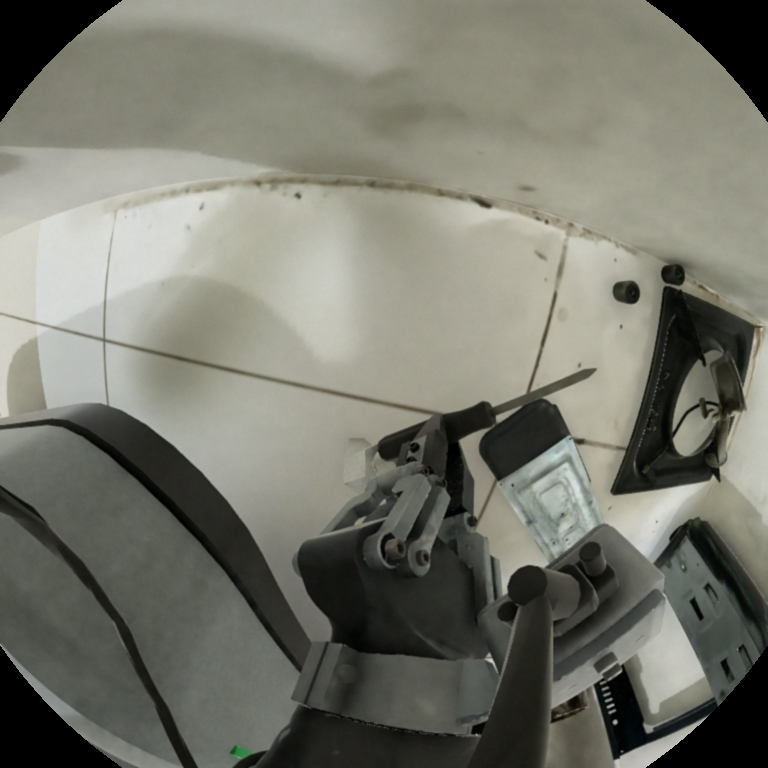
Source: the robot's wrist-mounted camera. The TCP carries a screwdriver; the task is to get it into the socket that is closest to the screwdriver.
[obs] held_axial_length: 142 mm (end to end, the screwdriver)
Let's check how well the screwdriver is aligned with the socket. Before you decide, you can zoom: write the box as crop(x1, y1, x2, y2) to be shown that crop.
crop(330, 390, 480, 540)
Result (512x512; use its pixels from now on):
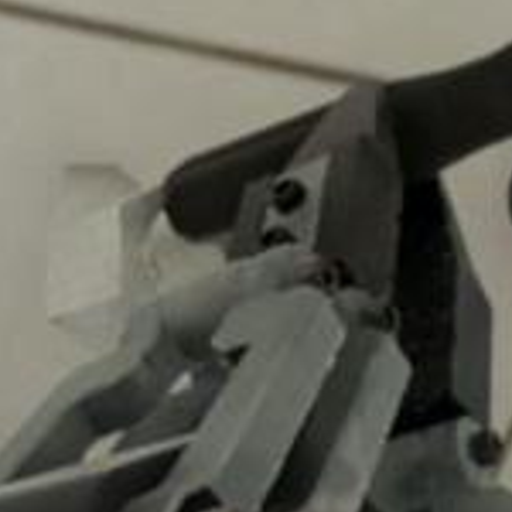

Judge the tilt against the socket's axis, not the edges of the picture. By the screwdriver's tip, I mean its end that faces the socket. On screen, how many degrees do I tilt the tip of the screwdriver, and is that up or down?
3°, down
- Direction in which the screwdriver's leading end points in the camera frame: [-0.73, 0.37, 0.58]
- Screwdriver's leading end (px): (185,207)
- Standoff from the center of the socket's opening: 2 mm
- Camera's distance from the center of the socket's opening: 21.9 cm
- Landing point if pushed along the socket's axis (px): (177,210)
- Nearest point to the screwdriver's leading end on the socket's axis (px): (192,255)

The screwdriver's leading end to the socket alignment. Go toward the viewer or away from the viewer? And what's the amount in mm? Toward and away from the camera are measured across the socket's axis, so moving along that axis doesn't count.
Toward, 3 mm
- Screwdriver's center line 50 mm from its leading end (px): (396,134)

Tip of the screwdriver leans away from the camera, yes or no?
No

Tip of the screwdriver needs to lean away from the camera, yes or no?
Yes
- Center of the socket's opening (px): (185,257)
